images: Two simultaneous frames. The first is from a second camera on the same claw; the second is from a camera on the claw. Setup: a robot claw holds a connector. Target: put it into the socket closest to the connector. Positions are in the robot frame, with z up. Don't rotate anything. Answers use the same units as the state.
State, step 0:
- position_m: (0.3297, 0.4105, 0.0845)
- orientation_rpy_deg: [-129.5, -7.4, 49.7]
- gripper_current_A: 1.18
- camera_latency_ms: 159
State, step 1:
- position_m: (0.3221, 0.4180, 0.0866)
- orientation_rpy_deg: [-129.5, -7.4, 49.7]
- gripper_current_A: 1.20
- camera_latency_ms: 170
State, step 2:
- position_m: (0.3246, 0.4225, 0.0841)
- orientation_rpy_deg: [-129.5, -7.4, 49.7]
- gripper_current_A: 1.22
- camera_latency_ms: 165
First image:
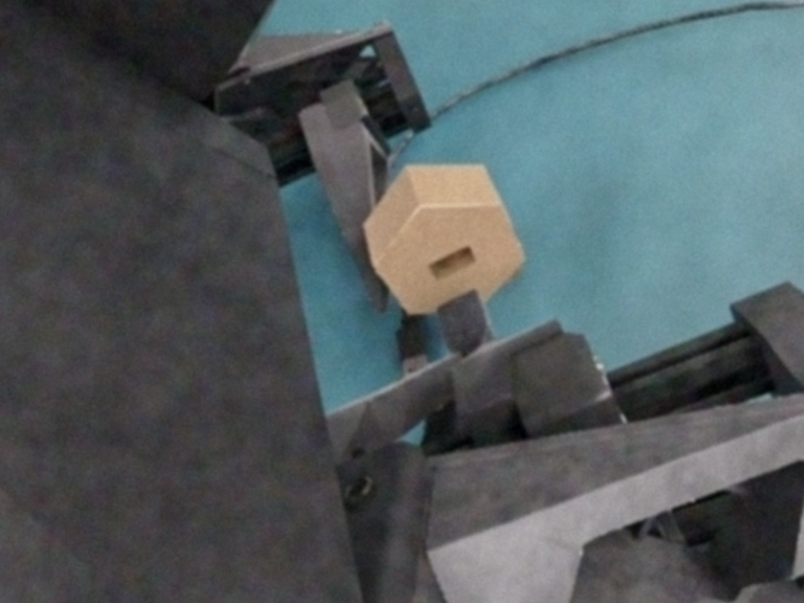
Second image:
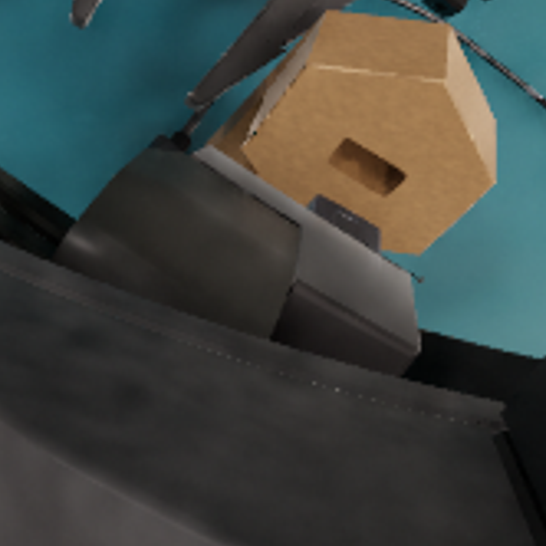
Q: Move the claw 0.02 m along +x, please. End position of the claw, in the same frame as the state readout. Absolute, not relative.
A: (0.3446, 0.4225, 0.0841)
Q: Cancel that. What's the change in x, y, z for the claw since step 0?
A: (-0.0051, 0.0120, -0.0004)
